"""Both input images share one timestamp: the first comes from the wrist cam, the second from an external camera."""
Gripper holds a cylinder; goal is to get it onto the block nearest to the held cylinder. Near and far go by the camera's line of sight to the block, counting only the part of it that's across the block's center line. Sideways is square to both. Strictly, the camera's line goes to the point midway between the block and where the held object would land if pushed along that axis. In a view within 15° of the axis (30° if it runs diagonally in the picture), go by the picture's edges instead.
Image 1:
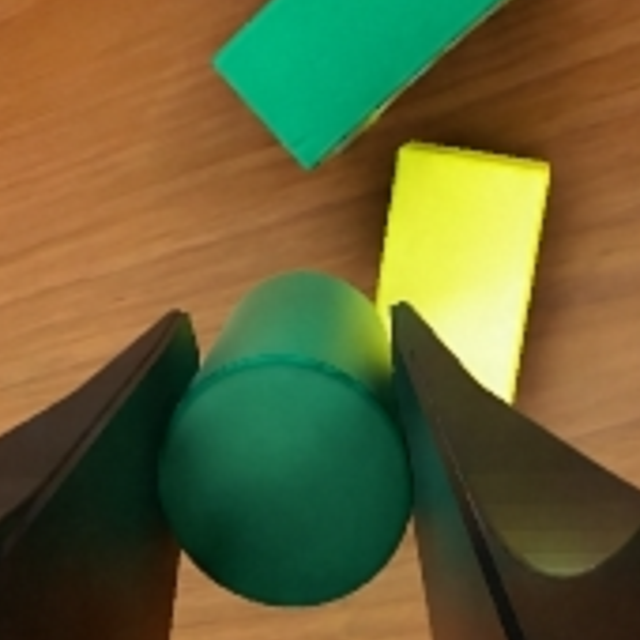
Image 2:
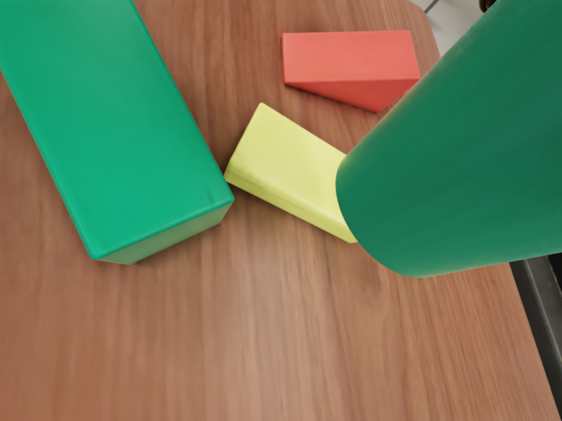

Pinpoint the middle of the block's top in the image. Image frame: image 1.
[449, 308]

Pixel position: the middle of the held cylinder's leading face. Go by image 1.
[305, 354]

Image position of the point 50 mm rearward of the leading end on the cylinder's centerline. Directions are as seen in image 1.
[291, 459]

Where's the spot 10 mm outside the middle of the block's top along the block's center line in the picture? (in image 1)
[444, 321]

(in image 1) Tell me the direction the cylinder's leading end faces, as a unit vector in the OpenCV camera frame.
[0.15, -0.03, 0.99]

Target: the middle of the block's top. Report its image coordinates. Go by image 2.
[320, 172]

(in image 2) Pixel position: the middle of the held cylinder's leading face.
[392, 207]

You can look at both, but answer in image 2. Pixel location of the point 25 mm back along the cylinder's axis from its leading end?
[555, 118]

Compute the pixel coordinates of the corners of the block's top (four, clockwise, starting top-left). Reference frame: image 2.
[261, 99], [386, 178], [375, 240], [227, 162]

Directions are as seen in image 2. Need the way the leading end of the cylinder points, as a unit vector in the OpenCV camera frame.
[-0.38, 0.42, 0.82]

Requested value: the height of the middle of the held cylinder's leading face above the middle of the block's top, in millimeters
30.4 mm

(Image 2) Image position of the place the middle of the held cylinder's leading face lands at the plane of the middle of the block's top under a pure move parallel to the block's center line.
[316, 230]

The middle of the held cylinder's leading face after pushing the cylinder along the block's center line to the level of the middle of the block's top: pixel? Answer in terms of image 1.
[338, 311]

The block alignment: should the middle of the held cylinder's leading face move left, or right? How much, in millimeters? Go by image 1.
right, 18.5 mm

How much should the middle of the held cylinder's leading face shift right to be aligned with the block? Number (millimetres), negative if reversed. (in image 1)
18.5

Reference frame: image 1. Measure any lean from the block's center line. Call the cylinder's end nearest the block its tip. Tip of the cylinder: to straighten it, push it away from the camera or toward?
Toward

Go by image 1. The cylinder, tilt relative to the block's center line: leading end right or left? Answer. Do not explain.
left

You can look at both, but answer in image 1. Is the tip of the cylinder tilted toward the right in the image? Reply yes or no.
no

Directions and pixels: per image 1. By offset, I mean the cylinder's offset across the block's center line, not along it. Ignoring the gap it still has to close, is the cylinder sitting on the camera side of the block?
No

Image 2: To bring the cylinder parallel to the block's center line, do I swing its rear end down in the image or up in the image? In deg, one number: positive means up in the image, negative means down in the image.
-9

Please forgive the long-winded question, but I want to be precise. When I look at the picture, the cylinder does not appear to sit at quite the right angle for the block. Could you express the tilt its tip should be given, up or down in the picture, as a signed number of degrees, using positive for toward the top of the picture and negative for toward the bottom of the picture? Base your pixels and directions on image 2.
+9°
